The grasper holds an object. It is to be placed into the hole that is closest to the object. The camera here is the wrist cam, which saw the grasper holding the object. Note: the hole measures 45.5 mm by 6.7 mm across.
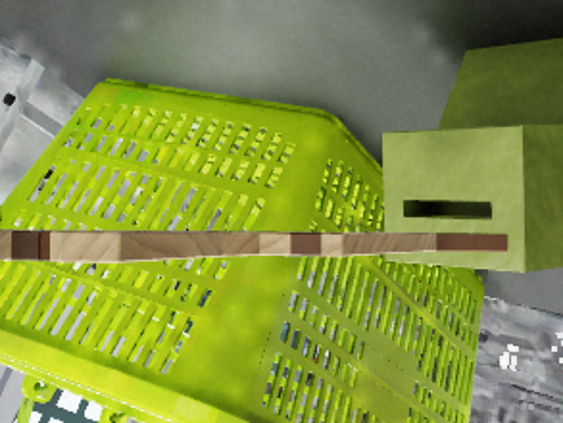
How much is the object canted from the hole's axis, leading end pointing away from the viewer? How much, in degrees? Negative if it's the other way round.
16

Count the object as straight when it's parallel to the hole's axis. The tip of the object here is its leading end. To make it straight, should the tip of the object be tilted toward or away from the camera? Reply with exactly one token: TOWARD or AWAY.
TOWARD

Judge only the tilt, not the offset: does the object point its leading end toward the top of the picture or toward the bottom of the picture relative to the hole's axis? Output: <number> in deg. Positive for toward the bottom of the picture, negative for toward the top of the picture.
3

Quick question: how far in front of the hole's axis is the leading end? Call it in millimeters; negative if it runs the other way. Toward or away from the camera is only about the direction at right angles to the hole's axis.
2

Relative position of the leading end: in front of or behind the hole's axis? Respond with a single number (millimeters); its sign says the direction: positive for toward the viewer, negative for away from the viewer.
2

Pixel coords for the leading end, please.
(395, 239)

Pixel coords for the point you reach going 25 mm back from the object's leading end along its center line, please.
(356, 239)

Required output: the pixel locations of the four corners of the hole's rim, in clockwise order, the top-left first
(403, 199), (491, 201), (491, 220), (403, 217)

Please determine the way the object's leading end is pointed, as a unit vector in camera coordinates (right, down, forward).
[0.55, 0.04, 0.84]

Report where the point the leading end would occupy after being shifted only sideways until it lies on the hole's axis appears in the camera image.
(389, 213)

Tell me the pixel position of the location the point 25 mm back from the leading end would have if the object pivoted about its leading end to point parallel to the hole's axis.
(341, 244)

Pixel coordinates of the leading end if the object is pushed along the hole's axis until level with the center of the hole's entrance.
(451, 234)
